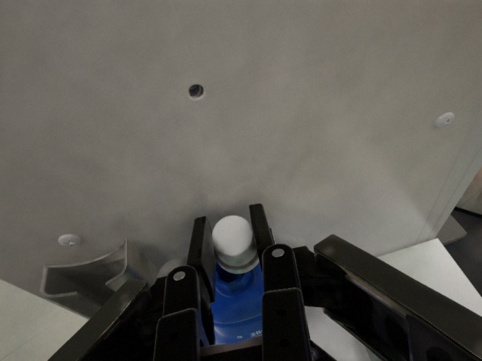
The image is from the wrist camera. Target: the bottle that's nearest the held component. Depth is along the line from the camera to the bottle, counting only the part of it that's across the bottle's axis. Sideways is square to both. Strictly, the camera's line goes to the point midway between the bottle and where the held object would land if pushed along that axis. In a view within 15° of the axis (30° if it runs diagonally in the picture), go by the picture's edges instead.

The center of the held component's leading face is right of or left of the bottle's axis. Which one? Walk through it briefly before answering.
Lower end at [238, 249], bottle at [229, 267]
Gap along the axis ≈ 11.2 mm
Pushed straight on, it lands at [242, 258]
Its miss has a component of 15.7 px right
Scale that way ≈ 1.86 px/mm
Offset = 15.7 / 1.86 = 8.4 mm
Answer: Right
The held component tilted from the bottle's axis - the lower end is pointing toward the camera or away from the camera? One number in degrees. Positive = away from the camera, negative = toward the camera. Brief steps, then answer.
If it were straight, the held component would be seen about 28° from end-on
It's seen about 19° from end-on
Its top leans 28 - 19 = 9° toward the camera, so its lower end points away from the camera
Answer: 9
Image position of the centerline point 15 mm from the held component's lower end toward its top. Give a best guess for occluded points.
[233, 240]
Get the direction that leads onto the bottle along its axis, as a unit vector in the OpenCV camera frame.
[0.19, 0.60, 0.78]
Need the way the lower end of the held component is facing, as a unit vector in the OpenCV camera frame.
[0.13, 0.48, 0.87]
